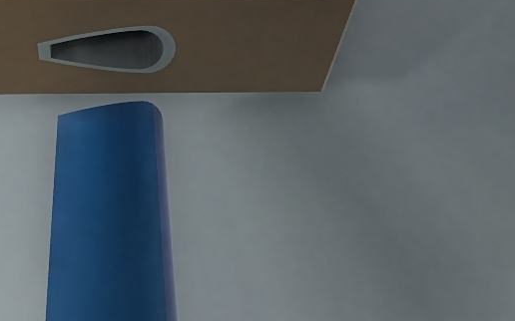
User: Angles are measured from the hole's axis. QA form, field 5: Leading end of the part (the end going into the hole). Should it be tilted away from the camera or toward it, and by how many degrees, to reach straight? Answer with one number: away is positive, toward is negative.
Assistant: -17°

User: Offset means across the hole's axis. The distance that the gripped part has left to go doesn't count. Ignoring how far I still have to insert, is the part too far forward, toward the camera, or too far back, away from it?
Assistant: It's too far forward.
